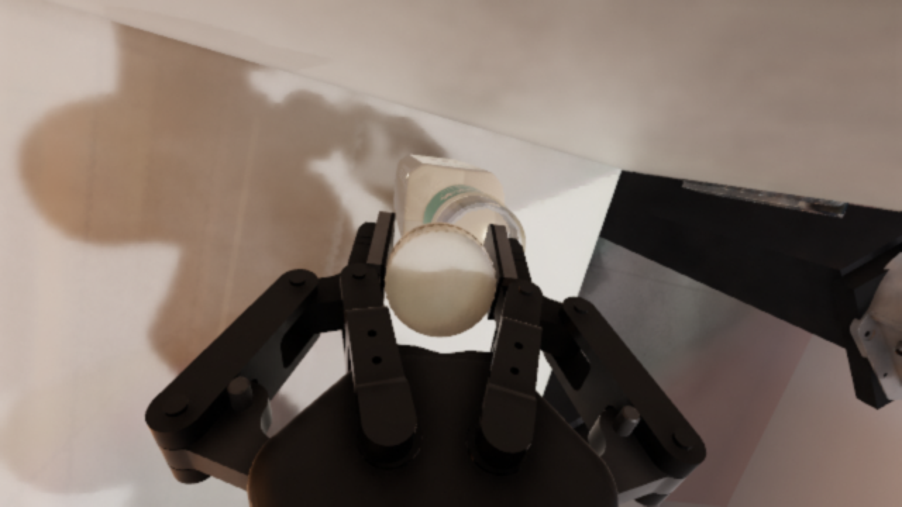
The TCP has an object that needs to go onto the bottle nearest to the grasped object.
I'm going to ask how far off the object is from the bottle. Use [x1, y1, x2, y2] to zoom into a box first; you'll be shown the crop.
[270, 120, 570, 420]
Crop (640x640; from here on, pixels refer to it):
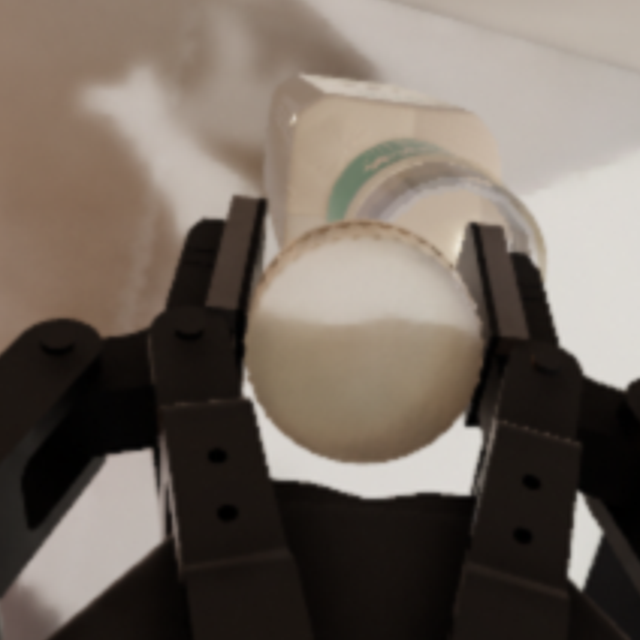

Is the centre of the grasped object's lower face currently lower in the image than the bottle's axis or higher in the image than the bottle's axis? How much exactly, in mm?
7 mm lower

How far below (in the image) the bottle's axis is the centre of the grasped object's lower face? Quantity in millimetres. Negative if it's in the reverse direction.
+7

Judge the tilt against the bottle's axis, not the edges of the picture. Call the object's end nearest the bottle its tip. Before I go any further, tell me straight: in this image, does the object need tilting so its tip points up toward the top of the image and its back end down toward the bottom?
Yes

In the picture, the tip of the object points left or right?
right

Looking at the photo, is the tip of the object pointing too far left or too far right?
It's pointing too far right.

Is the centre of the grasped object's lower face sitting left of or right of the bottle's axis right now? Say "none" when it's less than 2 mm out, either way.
Left

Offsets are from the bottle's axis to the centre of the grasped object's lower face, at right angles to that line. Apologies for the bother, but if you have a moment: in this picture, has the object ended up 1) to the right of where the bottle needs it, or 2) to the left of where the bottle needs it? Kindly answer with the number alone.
2
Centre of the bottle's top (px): [454, 270]
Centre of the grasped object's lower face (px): [360, 328]
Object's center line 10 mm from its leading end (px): [362, 341]
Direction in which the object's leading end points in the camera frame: [-0.07, -0.18, 0.98]
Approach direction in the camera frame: [-0.17, -0.27, 0.95]
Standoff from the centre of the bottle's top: 14 mm
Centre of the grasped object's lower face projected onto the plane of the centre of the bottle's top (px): [350, 306]
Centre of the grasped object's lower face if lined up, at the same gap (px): [472, 288]
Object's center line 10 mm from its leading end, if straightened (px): [368, 345]
